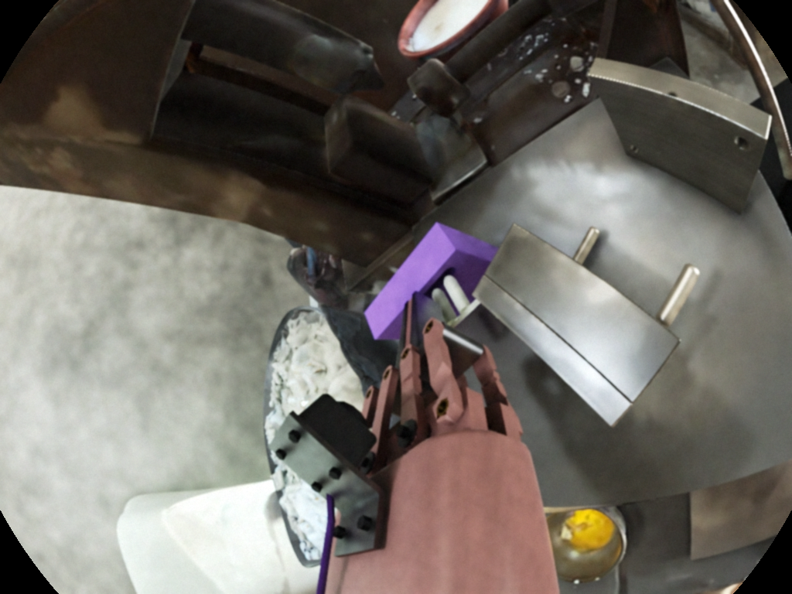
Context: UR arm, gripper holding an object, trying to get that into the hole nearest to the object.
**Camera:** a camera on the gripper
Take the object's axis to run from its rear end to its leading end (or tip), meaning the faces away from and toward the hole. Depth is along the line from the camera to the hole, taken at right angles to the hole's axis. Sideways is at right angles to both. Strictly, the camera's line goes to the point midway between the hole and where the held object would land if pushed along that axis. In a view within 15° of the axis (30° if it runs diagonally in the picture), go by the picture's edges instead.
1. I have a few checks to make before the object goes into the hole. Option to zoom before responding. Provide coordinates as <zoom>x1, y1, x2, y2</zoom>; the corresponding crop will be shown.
<zoom>380, 240, 480, 340</zoom>
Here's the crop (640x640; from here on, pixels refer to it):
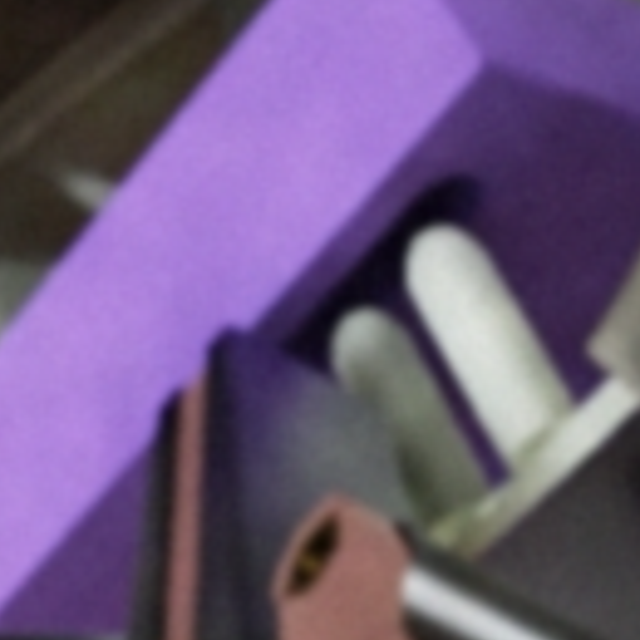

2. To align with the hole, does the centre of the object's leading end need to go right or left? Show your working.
Leading end at (322, 367), hole at (334, 327)
Gap along the axis ≈ 3.5 mm
Pushed straight in, it lands at (309, 343)
Its miss has a component of 29.5 px left
Scale that way ≈ 8.98 px/mm
Offset = 29.5 / 8.98 = 3.3 mm
Answer: Right

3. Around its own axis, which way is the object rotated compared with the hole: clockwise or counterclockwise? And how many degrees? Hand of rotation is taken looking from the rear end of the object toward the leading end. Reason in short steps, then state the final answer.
Across its leading end, its midline runs from (202, 497) to (454, 223)
Matched to the hole, that would run from (205, 498) to (452, 222)
So it's rolled about 1° clockwise
Answer: Clockwise, 1°

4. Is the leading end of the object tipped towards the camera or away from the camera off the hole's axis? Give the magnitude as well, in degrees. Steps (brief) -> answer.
If it were straight, the object would be seen about 60° from end-on
It's seen about 56° from end-on
Its rear end leans 60 - 56 = 4° towards the camera, so its leading end points away from the camera
Answer: Away, 4°
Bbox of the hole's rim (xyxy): [191, 175, 486, 463]
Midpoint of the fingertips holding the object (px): (273, 428)
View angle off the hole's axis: 59°
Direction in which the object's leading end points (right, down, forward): [-0.31, -0.74, 0.60]
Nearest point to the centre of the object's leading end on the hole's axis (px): (347, 351)
